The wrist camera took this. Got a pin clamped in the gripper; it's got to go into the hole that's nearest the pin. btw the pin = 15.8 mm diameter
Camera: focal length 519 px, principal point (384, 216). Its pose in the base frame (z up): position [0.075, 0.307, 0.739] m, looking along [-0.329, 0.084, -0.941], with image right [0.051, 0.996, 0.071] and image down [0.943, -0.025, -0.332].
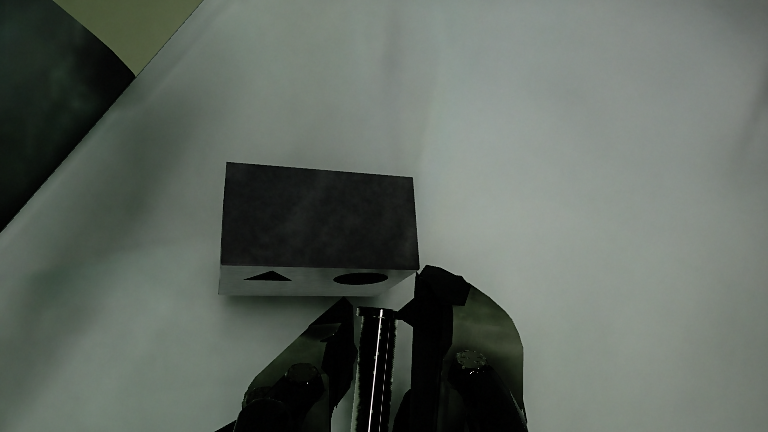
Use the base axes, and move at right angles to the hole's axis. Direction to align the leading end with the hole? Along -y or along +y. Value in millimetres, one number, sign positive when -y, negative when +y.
6.4
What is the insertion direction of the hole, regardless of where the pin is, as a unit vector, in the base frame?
[-1.00, 0.00, 0.00]
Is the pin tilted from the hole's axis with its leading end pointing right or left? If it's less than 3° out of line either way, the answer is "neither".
Right
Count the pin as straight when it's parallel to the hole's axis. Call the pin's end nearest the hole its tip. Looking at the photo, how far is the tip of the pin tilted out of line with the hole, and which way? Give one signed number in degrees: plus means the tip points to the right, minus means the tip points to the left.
8°
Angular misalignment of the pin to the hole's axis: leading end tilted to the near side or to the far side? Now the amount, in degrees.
8° to the near side
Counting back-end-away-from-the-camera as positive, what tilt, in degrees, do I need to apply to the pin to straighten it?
-8 degrees
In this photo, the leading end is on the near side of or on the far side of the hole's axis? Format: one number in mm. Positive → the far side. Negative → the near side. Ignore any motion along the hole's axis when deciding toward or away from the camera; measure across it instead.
2.1
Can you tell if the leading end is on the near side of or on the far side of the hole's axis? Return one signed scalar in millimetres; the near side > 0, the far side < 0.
-2.1
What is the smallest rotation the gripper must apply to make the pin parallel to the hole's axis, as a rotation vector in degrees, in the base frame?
[0, -8, 8]
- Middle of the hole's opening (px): (360, 278)
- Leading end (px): (381, 308)
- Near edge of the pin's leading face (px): (380, 308)
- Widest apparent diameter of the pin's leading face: 48 px
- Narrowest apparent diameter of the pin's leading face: 1 px
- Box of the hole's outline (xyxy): [333, 272, 387, 284]
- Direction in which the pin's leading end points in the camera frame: [0.09, -0.97, 0.20]
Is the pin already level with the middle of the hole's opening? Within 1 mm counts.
No
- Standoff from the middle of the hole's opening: 9.9 mm
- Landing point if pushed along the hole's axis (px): (379, 279)
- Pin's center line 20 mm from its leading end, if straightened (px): (384, 371)
